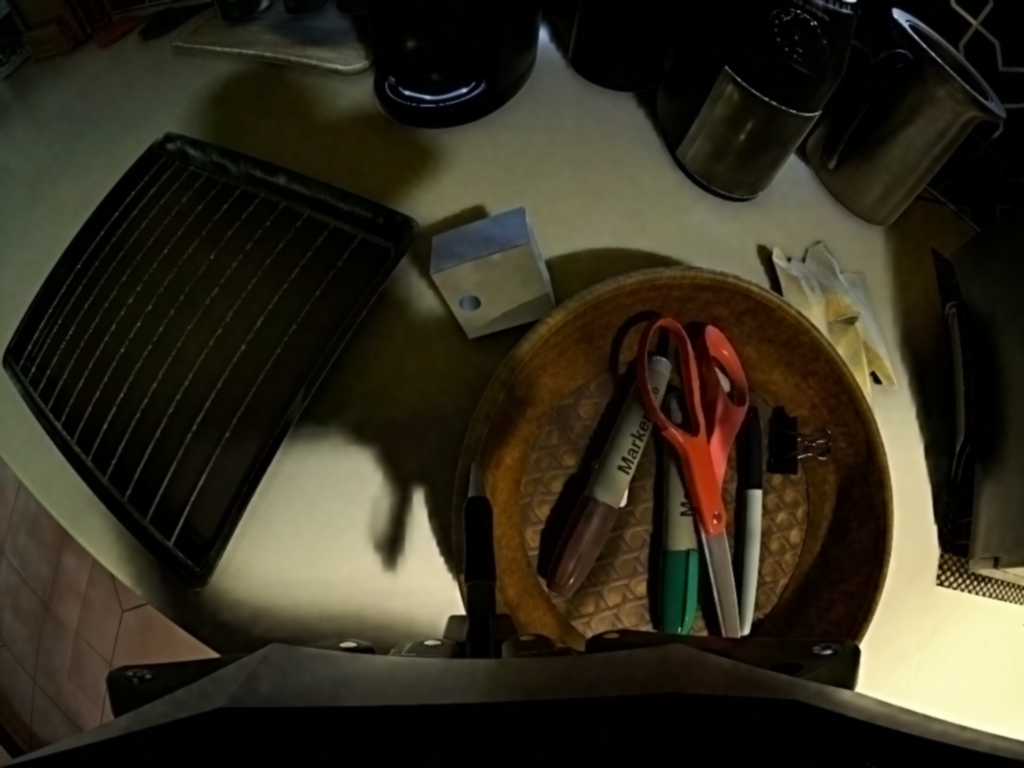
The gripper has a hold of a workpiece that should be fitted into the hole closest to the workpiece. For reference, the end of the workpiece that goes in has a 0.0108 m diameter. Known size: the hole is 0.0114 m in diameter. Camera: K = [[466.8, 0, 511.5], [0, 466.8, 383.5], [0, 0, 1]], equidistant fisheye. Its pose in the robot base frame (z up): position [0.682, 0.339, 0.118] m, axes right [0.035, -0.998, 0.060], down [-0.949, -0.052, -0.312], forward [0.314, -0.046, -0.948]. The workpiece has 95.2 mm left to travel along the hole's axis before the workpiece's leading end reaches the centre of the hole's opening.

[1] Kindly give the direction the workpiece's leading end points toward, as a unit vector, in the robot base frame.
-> [0.92, 0.07, -0.38]
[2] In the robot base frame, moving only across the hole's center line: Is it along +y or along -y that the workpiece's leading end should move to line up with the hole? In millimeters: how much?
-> 0.2 mm +y
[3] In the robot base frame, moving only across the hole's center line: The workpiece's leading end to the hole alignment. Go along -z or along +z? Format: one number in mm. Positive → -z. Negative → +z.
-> 6.9
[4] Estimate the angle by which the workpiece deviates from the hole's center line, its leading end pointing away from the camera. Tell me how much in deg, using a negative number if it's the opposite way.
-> 4
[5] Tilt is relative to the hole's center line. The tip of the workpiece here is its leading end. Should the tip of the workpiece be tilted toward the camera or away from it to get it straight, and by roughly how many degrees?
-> Toward the camera, 4°
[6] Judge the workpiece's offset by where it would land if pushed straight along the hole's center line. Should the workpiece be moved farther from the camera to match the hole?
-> Yes
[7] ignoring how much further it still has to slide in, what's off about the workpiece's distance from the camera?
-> it's too close
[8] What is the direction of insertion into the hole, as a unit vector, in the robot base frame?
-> [0.94, 0.09, -0.32]
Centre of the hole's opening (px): [470, 303]
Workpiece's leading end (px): [476, 463]
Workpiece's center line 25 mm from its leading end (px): [478, 523]
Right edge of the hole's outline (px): [481, 303]
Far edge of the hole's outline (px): [470, 311]
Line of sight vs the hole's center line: 43°
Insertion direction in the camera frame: [-0.08, -0.80, 0.59]
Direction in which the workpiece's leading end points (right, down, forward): [-0.06, -0.76, 0.64]
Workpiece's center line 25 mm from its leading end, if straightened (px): [479, 524]
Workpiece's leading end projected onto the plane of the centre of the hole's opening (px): [470, 293]
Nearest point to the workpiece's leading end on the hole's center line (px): [475, 471]
